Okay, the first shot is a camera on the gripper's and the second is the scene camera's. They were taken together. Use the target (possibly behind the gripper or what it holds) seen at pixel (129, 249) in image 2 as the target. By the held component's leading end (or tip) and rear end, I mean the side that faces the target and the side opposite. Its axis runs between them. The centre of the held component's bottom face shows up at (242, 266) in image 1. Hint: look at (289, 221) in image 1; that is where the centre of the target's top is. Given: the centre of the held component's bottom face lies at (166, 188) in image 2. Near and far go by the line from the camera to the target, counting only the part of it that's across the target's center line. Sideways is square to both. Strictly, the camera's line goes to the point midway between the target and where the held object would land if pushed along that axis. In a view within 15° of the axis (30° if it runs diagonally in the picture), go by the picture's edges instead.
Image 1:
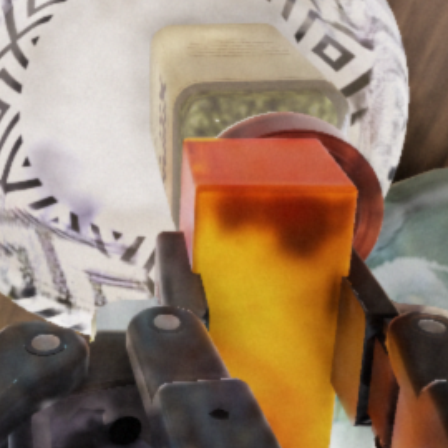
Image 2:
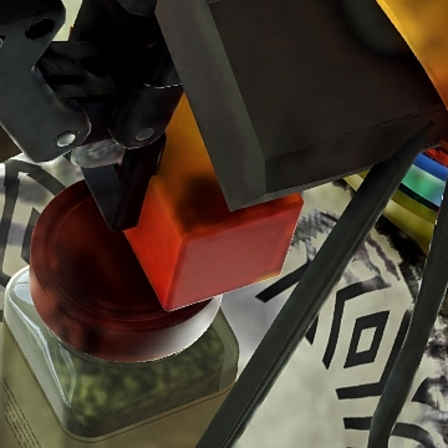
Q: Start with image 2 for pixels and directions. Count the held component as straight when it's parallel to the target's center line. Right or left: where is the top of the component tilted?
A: right

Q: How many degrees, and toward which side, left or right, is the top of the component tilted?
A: 4 degrees, right
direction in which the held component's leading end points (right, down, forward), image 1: [-0.01, -0.32, 0.95]
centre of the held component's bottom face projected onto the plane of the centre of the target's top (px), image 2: (163, 210)

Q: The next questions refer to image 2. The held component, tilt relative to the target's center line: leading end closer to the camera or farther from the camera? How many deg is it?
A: 1 degree farther

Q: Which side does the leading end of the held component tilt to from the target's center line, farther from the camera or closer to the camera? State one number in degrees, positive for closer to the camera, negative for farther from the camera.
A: -1
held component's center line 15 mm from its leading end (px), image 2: (176, 149)
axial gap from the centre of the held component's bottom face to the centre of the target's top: 8.2 mm
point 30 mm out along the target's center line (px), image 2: (138, 168)
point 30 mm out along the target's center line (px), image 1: (327, 291)
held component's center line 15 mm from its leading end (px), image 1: (253, 300)

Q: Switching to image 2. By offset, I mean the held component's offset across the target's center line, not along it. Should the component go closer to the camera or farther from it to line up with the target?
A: Closer

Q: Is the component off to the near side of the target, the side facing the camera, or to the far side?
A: far
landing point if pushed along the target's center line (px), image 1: (235, 248)
